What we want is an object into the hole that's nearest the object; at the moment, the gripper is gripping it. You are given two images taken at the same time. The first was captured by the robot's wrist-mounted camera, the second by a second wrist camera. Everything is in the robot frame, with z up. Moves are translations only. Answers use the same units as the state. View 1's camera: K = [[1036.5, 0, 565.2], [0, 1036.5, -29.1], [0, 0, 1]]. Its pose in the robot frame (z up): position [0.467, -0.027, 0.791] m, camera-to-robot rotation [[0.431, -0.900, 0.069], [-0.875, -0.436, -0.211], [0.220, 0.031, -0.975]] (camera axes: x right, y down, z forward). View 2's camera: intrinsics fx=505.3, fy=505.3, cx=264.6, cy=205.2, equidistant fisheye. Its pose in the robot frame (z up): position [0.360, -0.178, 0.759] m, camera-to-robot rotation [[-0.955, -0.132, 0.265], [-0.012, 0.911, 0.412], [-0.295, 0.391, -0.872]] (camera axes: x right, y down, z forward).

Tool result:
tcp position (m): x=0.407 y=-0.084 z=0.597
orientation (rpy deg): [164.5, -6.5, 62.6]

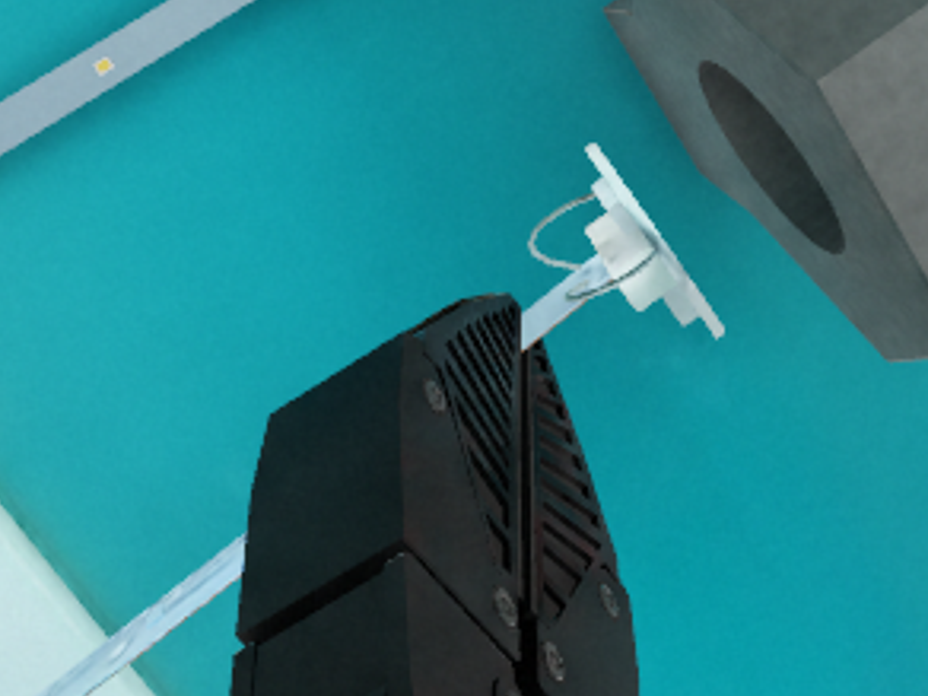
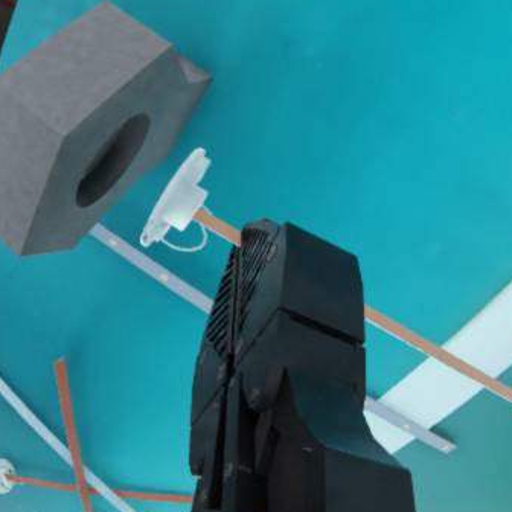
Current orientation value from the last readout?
[164.5, -6.5, 62.6]

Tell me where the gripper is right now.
x=0.407 y=-0.084 z=0.597
